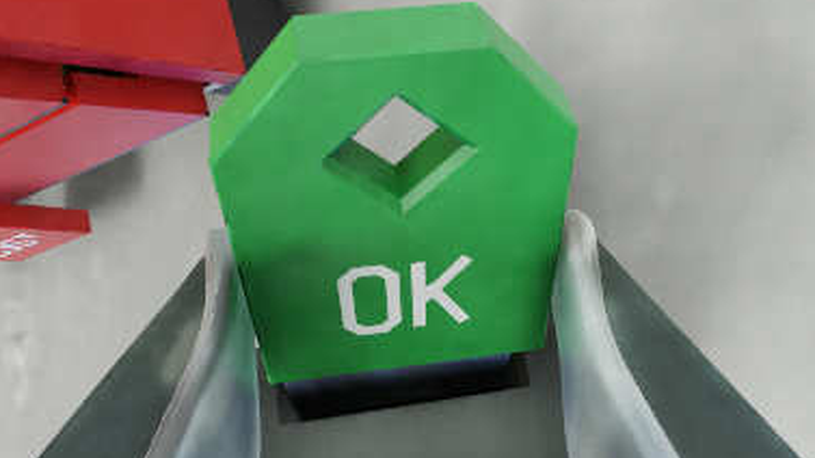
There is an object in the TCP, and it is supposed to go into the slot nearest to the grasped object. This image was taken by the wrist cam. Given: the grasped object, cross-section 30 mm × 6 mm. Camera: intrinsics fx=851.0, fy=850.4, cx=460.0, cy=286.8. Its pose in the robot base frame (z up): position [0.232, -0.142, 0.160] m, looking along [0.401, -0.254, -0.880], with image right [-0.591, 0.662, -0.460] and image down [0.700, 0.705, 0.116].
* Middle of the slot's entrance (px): (403, 378)
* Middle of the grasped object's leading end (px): (405, 345)
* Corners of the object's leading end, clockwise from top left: (267, 340), (532, 308), (544, 350), (269, 385)
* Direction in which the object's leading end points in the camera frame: [-0.02, 0.64, 0.77]
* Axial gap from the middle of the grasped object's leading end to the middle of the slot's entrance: 12.2 mm
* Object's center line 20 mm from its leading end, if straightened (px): (405, 273)
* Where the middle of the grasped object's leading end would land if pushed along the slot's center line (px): (406, 377)
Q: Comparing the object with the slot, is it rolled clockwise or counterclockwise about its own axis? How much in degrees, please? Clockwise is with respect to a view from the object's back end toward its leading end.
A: Clockwise, 0.9 deg
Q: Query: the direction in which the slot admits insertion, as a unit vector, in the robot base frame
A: [0.67, 0.00, -0.74]
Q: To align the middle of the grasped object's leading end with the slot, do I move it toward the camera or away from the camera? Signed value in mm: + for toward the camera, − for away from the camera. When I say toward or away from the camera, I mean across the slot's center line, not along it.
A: +0.1
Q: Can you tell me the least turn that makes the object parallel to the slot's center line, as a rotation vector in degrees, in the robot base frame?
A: [-11, 10, -10]
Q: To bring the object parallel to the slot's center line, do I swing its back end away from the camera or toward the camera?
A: Toward
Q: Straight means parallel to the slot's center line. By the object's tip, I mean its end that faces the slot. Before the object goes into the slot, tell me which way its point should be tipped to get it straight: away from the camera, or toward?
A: Away
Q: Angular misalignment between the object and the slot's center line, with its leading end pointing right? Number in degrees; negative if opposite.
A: +1.2
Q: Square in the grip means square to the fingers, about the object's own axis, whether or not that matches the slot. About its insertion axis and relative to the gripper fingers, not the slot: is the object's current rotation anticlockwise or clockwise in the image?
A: anticlockwise
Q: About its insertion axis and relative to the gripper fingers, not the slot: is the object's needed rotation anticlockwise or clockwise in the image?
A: clockwise
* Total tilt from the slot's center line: 17.5 deg
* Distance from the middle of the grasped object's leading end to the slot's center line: 0.4 mm
